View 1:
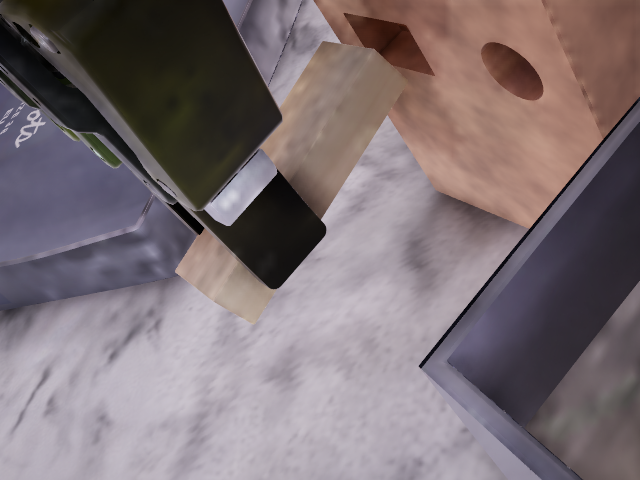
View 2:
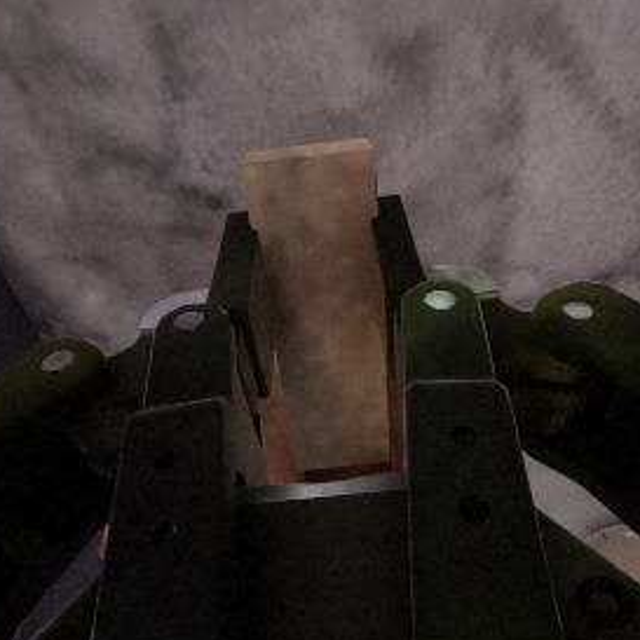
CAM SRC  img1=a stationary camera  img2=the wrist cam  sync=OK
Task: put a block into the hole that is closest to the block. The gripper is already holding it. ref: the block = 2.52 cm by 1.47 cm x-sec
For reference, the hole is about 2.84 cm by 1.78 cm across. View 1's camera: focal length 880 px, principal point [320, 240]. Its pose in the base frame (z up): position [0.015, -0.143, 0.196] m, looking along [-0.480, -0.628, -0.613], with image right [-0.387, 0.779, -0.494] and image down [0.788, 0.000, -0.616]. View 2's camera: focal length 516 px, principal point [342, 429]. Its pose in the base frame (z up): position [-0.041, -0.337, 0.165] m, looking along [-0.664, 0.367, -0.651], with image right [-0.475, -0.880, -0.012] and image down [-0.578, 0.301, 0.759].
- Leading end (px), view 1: [364, 60]
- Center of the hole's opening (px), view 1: [388, 43]
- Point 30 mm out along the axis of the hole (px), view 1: [314, 120]
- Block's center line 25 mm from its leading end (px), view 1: [315, 137]
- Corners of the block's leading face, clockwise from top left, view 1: [322, 39], [374, 48], [409, 81], [356, 70]
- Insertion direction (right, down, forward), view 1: [0.67, -0.72, 0.18]
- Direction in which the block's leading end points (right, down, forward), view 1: [0.53, -0.84, 0.06]
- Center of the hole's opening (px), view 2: [345, 463]
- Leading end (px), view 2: [342, 450]
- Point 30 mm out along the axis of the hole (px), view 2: [336, 391]
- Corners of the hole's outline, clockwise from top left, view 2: [299, 442], [391, 437], [395, 486], [296, 490]
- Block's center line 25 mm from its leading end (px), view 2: [333, 373]
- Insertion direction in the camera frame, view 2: [0.08, 0.65, 0.76]
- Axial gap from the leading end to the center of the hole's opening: 8.4 mm
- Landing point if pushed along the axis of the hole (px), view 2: [345, 467]
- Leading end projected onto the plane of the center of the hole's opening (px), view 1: [385, 38]

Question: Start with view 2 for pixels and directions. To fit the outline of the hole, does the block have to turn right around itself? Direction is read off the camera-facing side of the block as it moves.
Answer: No

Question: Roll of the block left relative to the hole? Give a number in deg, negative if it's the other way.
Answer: -4

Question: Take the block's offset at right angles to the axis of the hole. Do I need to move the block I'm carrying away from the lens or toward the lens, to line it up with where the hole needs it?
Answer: I need to move it away from the lens.

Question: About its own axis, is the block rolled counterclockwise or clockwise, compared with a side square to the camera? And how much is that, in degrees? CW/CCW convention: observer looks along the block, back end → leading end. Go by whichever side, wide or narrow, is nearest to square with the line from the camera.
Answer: 2° clockwise

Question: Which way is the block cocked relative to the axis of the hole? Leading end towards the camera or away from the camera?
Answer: Towards

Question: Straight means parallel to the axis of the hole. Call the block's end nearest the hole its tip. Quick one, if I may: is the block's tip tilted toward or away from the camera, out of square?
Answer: Toward
